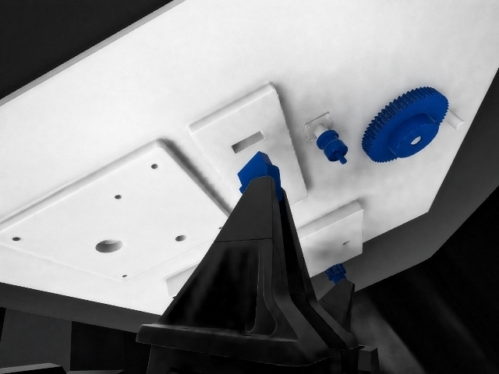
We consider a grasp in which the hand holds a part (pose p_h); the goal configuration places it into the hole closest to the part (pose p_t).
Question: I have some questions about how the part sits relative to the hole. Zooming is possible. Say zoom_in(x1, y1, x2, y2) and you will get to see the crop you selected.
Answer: zoom_in(200, 100, 300, 200)
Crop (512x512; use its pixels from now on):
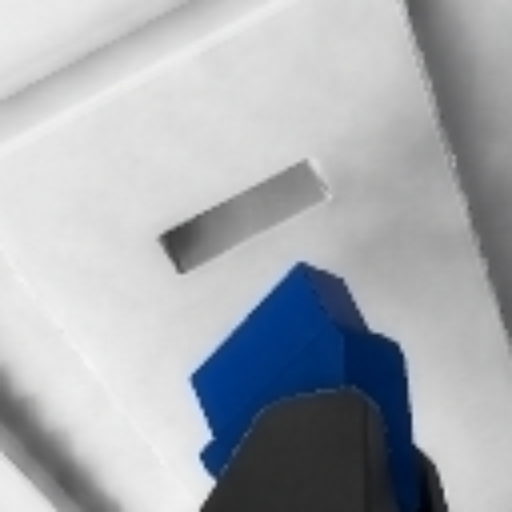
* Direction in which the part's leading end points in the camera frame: [-0.32, -0.76, 0.56]

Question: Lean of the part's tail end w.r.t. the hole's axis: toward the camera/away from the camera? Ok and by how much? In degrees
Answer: Away, 1°

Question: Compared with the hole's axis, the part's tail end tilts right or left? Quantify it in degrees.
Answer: Left, 1°
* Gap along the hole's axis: 19.1 mm
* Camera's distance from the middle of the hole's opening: 16.4 cm
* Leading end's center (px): (264, 329)

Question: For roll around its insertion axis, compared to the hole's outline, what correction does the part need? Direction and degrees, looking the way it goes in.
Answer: Clockwise 30°
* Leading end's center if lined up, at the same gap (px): (305, 335)
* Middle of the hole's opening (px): (246, 217)
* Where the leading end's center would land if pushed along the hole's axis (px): (206, 209)

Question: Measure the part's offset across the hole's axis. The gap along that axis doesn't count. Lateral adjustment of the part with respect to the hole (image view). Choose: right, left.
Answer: Right
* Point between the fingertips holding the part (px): (336, 424)
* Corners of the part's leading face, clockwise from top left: (299, 260), (343, 278), (233, 391), (188, 378)
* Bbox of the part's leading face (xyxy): [188, 260, 343, 391]
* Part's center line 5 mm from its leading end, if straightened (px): (281, 363)

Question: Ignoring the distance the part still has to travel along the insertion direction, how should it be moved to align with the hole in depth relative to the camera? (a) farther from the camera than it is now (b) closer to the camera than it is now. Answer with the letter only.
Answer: a

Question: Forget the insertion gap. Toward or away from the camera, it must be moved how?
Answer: Away from the camera
